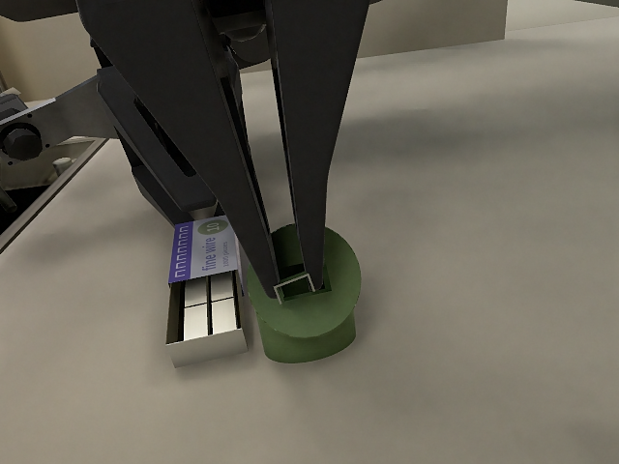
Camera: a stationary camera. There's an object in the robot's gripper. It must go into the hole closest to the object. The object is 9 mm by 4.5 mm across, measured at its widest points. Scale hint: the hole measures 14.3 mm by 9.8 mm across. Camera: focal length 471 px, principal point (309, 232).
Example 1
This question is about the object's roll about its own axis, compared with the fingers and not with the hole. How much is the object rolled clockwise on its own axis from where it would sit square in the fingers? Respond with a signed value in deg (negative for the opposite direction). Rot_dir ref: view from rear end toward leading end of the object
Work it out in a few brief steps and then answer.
Across its leading end, its midline runs from (279, 288) to (308, 277)
Square in the fingers, that would run from (279, 286) to (309, 280)
So it's rolled about 9° anticlockwise
So: -9
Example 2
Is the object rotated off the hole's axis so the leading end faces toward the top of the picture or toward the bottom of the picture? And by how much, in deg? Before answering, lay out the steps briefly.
Leading end at (294, 283)
20 mm back along its center line: (294, 287)
If it were straight, that would be at (299, 285)
The difference has a component of 1.7 px toward the bottom of the picture
At about 4.03 px/mm, that's 1.7 / 4.03 = 0.4 mm
Its rear end leans asin(0.4 / 20) = 1° that way, so its leading end points toward the top of the picture
So: Up, 1 degree
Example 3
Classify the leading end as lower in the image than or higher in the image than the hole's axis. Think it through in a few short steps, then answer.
Leading end at (294, 283), hole at (304, 279)
Gap along the axis ≈ 1.4 mm
Pushed straight in, it lands at (294, 283)
Its miss has a component of 3.5 px toward the bottom of the picture
Scale that way ≈ 3.4 px/mm
Offset = 3.5 / 3.4 = 1.0 mm
So: Lower
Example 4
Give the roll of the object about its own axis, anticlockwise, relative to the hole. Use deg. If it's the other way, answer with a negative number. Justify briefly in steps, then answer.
Across its leading end, its midline runs from (279, 288) to (308, 277)
Matched to the hole, that would run from (279, 286) to (309, 280)
So it's rolled about 9° anticlockwise
So: 9
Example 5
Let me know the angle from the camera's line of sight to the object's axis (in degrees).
3 degrees
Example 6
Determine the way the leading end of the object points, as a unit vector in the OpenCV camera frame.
[-0.03, 0.06, 1.00]
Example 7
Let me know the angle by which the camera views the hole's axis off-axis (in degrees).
5 degrees
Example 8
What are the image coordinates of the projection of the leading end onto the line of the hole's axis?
(305, 279)
